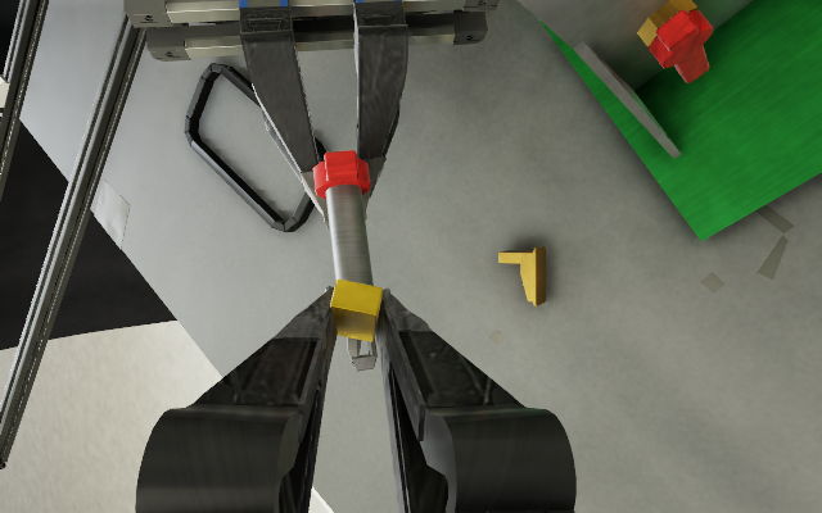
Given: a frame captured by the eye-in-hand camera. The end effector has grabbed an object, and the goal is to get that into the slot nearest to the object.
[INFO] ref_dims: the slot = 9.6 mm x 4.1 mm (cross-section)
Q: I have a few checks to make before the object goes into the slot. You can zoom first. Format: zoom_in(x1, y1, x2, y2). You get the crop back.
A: zoom_in(280, 280, 410, 410)
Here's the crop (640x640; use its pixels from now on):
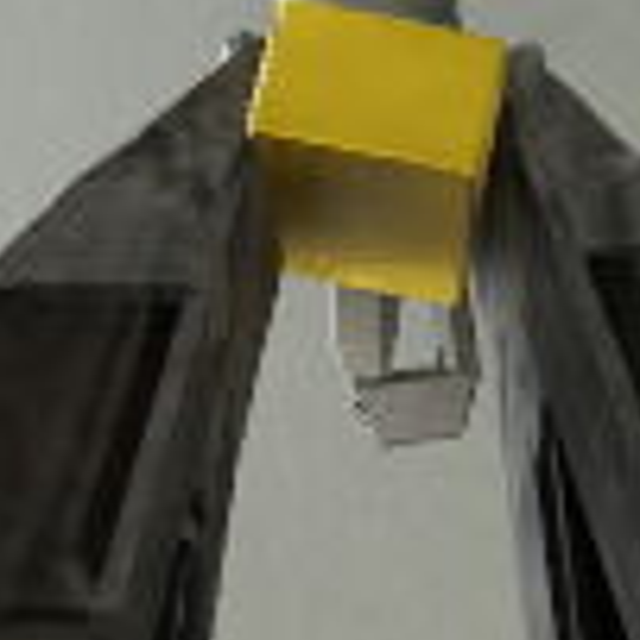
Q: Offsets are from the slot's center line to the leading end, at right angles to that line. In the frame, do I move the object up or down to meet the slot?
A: up
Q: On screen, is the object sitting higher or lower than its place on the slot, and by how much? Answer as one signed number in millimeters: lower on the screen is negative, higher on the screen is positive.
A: -3.7 mm
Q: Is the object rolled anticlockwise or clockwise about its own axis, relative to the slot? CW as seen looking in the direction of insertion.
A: clockwise
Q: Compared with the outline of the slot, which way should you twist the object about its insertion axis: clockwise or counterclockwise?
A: Twist it counterclockwise.
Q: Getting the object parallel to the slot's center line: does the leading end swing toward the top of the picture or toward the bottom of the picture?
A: up
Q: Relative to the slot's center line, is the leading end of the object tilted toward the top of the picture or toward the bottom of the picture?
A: down
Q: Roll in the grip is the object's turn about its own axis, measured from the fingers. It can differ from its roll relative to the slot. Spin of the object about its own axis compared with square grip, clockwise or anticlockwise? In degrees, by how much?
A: clockwise, 11°
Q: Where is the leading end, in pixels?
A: (367, 348)
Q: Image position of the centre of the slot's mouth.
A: (404, 298)
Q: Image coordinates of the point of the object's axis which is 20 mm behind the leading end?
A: (371, 255)
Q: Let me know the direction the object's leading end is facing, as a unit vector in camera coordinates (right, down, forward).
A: [-0.10, 0.44, 0.89]
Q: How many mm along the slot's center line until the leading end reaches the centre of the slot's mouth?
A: Can't tell exactly when looking along the axis: about 0 to 17 mm. A look from the side would settle it.
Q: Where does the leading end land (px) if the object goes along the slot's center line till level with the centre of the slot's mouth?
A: (367, 352)
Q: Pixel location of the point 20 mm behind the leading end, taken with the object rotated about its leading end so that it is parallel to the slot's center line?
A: (370, 328)
